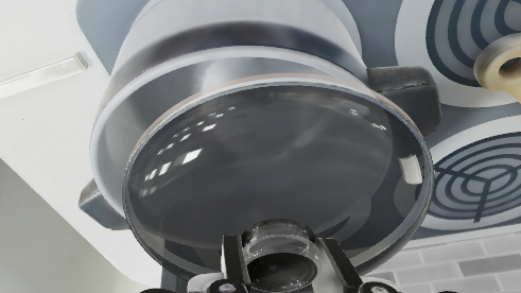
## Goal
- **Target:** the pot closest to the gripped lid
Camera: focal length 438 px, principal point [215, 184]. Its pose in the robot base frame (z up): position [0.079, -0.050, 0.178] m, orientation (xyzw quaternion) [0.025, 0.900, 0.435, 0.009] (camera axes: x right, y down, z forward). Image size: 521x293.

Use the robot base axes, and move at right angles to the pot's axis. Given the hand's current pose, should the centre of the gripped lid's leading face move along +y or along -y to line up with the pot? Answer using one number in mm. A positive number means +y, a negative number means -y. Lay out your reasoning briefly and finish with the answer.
Move right ≈ -13.0 mm, along [-1.00, -0.07, 0.00]
Move to the far side ≈ -7.5 mm, along [-0.07, 1.00, 0.00]
y: -13.0 × -0.07 + -7.5 × 1.0 = -6.6 mm
So: -6.6

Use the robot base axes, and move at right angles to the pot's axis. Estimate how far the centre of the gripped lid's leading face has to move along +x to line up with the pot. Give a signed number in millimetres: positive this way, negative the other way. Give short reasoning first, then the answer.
Move right ≈ -13.0 mm, along [-1.00, -0.07, 0.00]
Move to the far side ≈ -7.5 mm, along [-0.07, 1.00, 0.00]
x: -13.0 × -1.0 + -7.5 × -0.07 = 13.5 mm
So: 13.5

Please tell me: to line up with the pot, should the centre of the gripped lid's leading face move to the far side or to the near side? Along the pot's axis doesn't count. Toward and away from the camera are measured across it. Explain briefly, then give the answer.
Leading end at [272, 200], pot at [239, 177]
Gap along the axis ≈ 8.1 mm
Pushed straight on, it lands at [271, 185]
Its miss has a component of 11.0 px to the far side
Scale that way ≈ 1.46 px/mm
Offset = 11.0 / 1.46 = 7.5 mm
So: near side

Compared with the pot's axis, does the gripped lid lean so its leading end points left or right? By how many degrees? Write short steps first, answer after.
Leading end at [272, 200]
30 mm back along its center line: [279, 261]
If it were straight, that would be at [279, 264]
The difference has a component of 0.6 px left
At about 2.67 px/mm, that's 0.6 / 2.67 = 0.2 mm
Its rear end leans asin(0.2 / 30) = 0° that way
So: 0°

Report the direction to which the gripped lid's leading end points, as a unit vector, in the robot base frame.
[-0.01, 0.08, -1.00]

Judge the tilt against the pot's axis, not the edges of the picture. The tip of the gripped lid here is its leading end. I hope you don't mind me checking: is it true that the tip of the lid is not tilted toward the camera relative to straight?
Yes

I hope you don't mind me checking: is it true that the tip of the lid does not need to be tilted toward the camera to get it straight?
No

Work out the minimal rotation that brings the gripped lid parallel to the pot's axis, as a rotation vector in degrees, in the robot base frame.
[-4, -1, 0]

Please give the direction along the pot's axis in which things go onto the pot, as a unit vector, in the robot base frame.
[0.00, 0.00, -1.00]
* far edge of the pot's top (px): [249, 250]
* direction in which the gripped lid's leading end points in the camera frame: [0.01, -0.73, 0.68]
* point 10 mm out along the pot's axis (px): [240, 195]
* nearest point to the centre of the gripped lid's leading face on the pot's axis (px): [240, 192]
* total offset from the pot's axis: 15.0 mm
